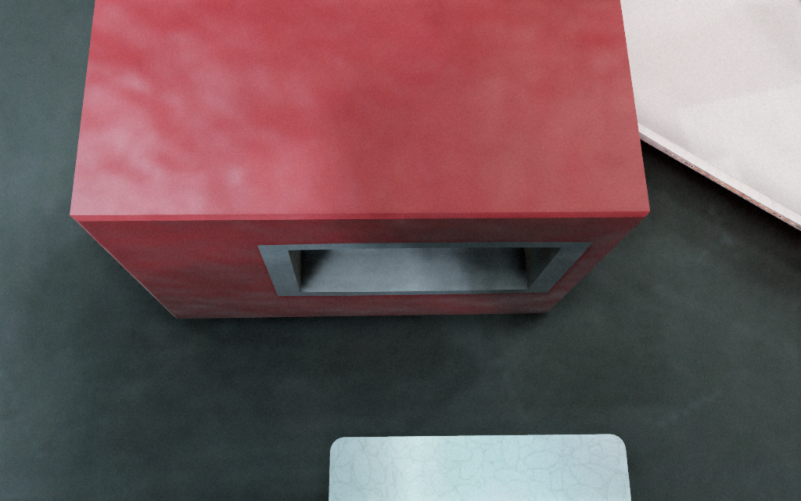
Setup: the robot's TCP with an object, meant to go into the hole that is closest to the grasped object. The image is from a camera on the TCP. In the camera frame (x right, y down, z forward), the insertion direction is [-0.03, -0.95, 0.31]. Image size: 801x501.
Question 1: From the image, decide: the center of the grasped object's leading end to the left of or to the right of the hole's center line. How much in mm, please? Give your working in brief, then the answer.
Leading end at x=473, y=443, hole at x=420, y=271
Gap along the axis ≈ 27.0 mm
Pushed straight in, it lands at x=462, y=263
Its miss has a component of 43.0 px to the right
Scale that way ≈ 6.39 px/mm
Offset = 43.0 / 6.39 = 6.7 mm
Final answer: right, 6.7 mm
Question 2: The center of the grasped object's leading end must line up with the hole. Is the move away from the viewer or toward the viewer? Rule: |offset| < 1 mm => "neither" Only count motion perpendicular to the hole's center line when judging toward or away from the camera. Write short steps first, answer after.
Leading end at x=473, y=443, hole at x=420, y=271
Gap along the axis ≈ 27.0 mm
Pushed straight in, it lands at x=462, y=263
Its miss has a component of 6.6 px toward the viewer
Scale that way ≈ 1.84 px/mm
Offset = 6.6 / 1.84 = 3.6 mm
Final answer: away
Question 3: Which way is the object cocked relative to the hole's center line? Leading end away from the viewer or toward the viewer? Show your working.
If it were straight, the object would be seen about 87° from end-on
It's seen about 84° from end-on
Its back end leans 87 - 84 = 3° toward the viewer, so its leading end points away from the viewer
Final answer: away
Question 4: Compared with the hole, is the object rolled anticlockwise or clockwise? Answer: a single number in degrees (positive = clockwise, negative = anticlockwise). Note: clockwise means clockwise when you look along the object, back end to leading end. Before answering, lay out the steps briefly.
Across its leading end, its midline runs from x=341, y=445 to x=607, y=442
Matched to the hole, that would run from x=340, y=443 to x=603, y=443
So it's rolled about 6° anticlockwise
Final answer: -6
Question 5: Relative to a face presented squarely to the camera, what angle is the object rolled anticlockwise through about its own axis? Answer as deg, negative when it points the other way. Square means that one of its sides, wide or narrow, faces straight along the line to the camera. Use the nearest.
-2
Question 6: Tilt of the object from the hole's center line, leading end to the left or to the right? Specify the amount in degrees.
right, 1 deg
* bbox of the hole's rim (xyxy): [287, 246, 562, 292]
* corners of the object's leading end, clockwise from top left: x=330, y=436, x=624, y=433, x=593, y=449, x=350, y=452
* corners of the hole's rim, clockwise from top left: x=287, y=249, x=562, y=246, x=527, y=289, x=300, y=292
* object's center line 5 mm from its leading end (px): x=474, y=480
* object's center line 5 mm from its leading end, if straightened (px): x=475, y=480
